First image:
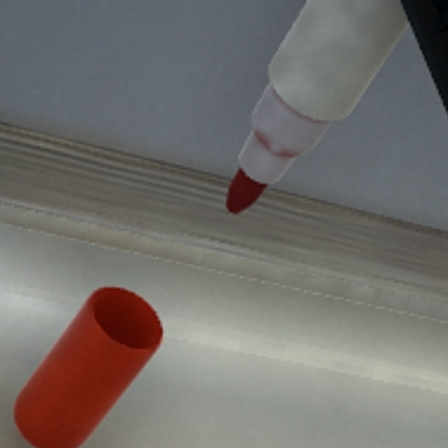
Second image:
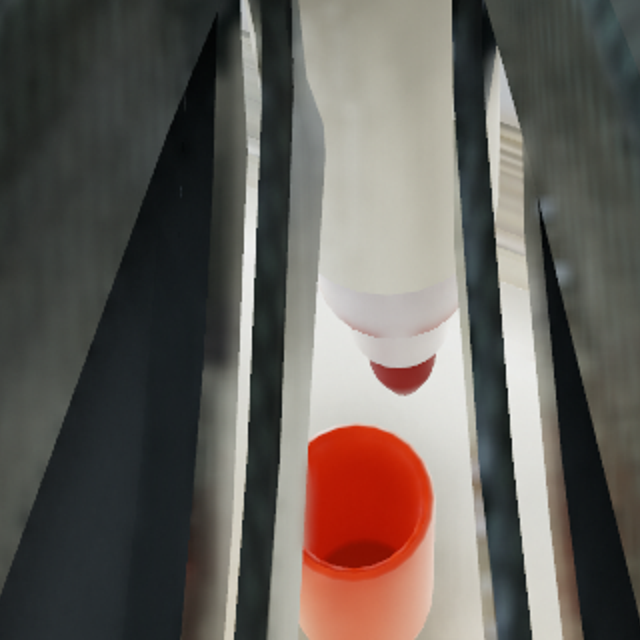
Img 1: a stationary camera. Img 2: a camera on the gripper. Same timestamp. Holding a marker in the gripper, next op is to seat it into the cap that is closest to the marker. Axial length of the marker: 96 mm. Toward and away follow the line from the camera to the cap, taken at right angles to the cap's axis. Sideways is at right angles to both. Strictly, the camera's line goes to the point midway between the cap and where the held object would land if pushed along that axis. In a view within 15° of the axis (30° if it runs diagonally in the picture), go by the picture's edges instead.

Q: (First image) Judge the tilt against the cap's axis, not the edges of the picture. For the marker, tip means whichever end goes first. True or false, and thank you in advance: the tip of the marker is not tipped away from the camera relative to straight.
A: True

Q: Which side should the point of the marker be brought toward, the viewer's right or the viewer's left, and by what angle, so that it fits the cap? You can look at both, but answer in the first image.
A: The viewer's left, 5°

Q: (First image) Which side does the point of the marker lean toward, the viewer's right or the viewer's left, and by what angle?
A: The viewer's right, 5°

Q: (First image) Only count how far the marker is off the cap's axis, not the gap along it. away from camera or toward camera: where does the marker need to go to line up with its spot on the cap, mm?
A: toward camera, 3 mm

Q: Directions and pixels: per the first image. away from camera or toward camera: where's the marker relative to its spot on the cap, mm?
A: away from camera, 3 mm

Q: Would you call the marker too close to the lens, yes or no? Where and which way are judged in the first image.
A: No

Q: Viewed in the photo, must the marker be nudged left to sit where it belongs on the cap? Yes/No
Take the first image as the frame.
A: Yes

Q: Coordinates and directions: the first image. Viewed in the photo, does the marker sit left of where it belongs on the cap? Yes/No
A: No
